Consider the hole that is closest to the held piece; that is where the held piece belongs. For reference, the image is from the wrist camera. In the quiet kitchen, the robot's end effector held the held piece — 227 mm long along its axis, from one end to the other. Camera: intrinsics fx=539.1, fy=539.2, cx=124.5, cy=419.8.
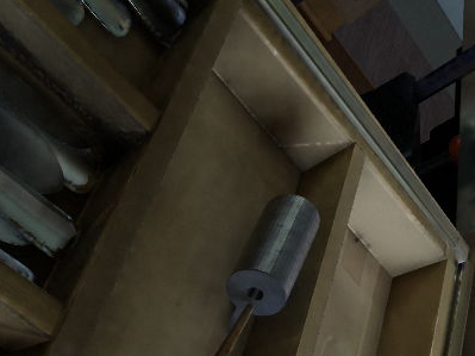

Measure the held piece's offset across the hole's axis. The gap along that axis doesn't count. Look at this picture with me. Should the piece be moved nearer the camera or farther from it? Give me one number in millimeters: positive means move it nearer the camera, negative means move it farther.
+4 mm
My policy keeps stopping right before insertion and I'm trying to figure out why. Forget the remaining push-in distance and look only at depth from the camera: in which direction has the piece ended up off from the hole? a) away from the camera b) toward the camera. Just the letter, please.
a
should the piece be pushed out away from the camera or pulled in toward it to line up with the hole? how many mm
pulled in toward the camera, 4 mm
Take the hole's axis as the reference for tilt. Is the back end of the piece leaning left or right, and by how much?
Left, 3°
